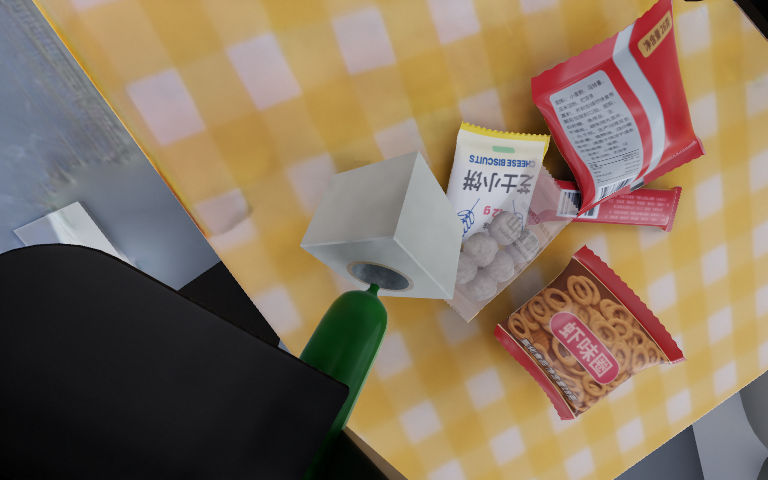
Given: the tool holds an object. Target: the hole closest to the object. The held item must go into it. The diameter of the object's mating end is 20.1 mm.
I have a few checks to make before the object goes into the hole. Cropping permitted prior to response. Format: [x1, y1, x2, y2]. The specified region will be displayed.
[320, 210, 510, 400]
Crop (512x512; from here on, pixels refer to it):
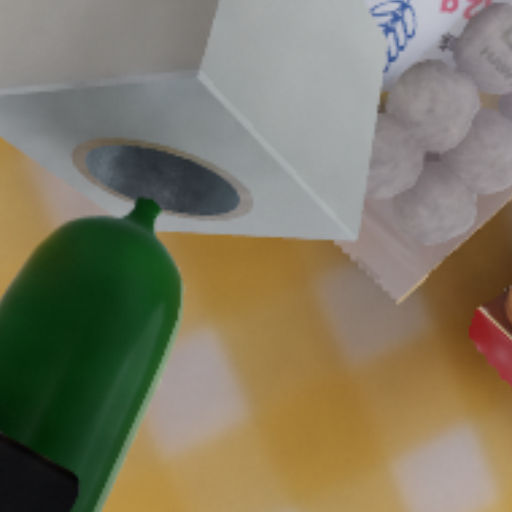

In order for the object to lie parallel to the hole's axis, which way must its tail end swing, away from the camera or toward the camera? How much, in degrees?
1° away

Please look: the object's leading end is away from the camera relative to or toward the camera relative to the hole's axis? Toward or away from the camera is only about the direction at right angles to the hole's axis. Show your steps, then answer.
Leading end at x=152, y=198, hole at x=161, y=182
Gap along the axis ≈ 3.9 mm
Pushed straight in, it lands at x=160, y=172
Its miss has a component of 9.8 px toward the camera
Scale that way ≈ 2.57 px/mm
Offset = 9.8 / 2.57 = 3.8 mm
=> Toward

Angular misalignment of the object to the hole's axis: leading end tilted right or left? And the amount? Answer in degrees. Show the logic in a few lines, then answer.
Leading end at x=152, y=198
30 mm back along its center line: x=37, y=421
If it were straight, that would be at x=81, y=440
The difference has a component of 47.3 px left
At about 8.76 px/mm, that's 47.3 / 8.76 = 5.4 mm
Its tail end leans asin(5.4 / 30) = 10° that way, so its leading end points right
=> 10° right
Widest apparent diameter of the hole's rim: 160 px
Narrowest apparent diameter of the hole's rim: 56 px
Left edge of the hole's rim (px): x=84, y=160
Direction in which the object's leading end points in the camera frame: [0.42, -0.78, 0.47]
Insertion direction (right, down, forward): [0.26, -0.85, 0.46]
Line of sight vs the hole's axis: 70°
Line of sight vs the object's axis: 71°
